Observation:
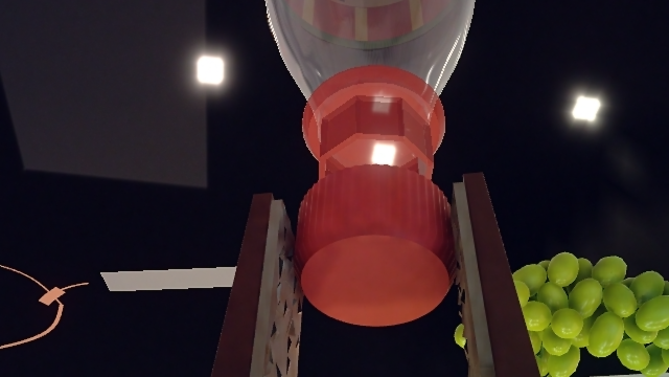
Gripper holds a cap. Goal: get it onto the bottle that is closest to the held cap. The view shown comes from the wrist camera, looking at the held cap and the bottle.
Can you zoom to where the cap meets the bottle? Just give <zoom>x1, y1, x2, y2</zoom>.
<zoom>240, 50, 510, 320</zoom>
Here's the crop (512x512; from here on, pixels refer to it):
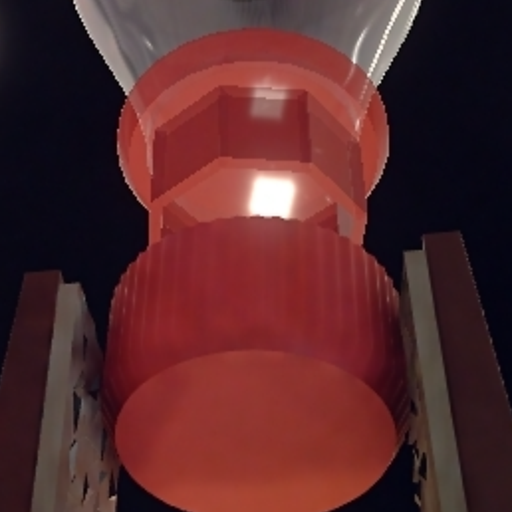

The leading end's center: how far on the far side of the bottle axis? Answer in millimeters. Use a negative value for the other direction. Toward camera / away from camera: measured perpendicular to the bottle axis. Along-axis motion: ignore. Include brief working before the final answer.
Leading end at (254, 320), bottle at (255, 241)
Gap along the axis ≈ 9.8 mm
Pushed straight on, it lands at (253, 255)
Its miss has a component of 14.2 px to the far side
Scale that way ≈ 6.58 px/mm
Offset = 14.2 / 6.58 = 2.2 mm
Final answer: +2.2
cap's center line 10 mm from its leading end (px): (254, 394)
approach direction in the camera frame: [0.02, -0.70, 0.72]
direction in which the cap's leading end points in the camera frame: [0.04, -0.70, 0.71]
